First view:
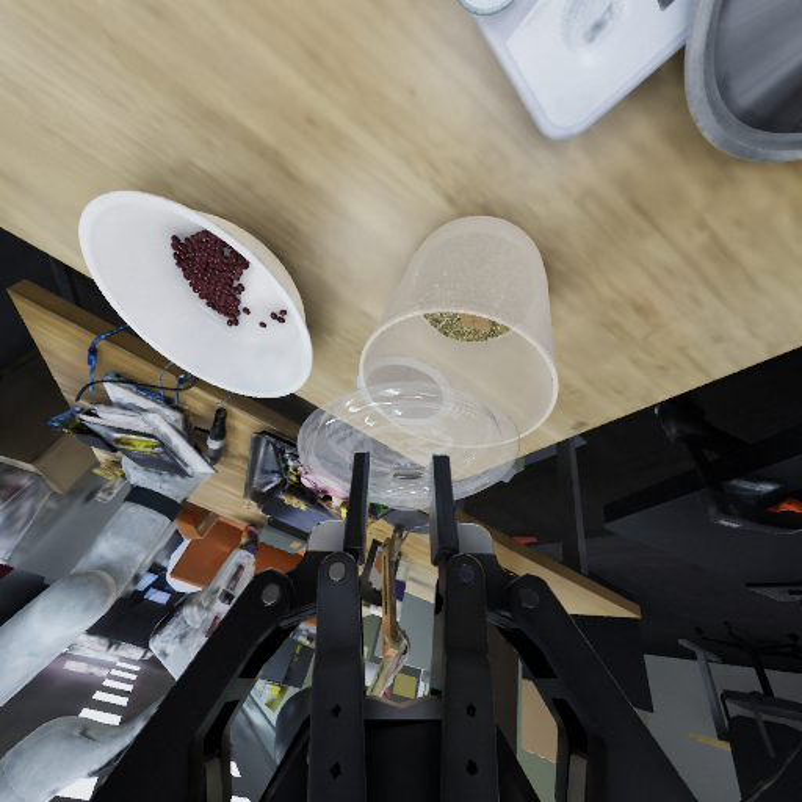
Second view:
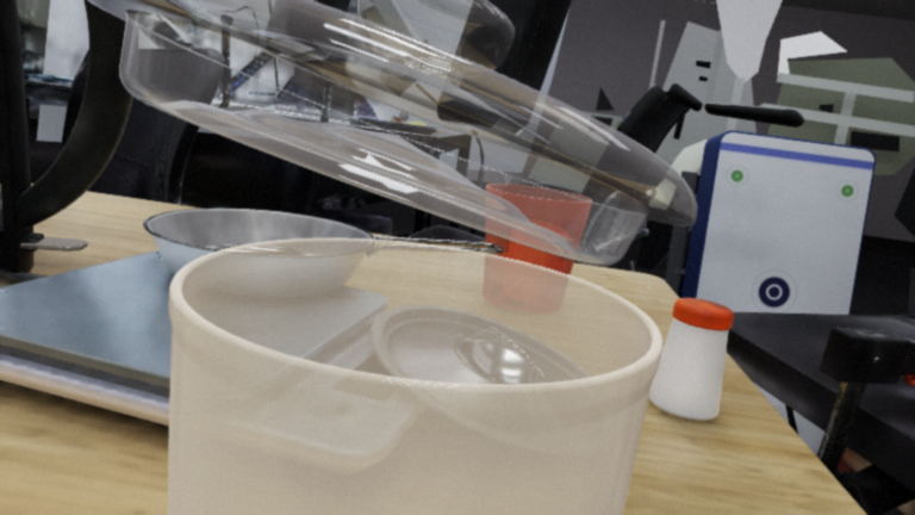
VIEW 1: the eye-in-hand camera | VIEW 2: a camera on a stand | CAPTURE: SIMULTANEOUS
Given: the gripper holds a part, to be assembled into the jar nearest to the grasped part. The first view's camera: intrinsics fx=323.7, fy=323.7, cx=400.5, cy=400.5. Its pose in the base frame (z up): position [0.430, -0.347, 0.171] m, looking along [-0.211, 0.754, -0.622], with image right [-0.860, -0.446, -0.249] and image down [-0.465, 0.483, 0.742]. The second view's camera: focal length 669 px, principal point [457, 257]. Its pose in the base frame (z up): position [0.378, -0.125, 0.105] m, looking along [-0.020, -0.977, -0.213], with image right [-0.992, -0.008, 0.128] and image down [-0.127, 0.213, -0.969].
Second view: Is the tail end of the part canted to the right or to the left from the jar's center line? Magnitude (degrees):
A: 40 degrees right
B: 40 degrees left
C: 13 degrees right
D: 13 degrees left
C
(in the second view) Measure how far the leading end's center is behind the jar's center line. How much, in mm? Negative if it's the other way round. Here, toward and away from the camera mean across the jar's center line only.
-16.1
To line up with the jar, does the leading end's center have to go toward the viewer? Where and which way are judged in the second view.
No
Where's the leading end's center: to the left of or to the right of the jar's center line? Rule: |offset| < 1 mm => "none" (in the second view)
Left
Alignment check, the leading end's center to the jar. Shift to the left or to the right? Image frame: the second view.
Right
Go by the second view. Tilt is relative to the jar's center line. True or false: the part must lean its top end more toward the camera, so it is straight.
True
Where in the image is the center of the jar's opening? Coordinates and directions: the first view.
[451, 392]
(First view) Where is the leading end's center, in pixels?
[407, 436]
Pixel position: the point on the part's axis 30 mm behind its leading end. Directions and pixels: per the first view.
[408, 500]
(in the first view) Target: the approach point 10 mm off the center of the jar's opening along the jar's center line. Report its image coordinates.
[447, 409]
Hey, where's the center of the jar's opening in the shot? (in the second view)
[423, 290]
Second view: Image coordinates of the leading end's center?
[380, 184]
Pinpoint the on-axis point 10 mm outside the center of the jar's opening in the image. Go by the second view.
[430, 238]
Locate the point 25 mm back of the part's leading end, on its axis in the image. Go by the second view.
[434, 31]
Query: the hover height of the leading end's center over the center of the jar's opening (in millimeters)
20.9 mm
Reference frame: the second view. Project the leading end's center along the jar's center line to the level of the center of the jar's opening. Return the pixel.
[367, 310]
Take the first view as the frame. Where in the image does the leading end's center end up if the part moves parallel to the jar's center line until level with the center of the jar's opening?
[417, 401]
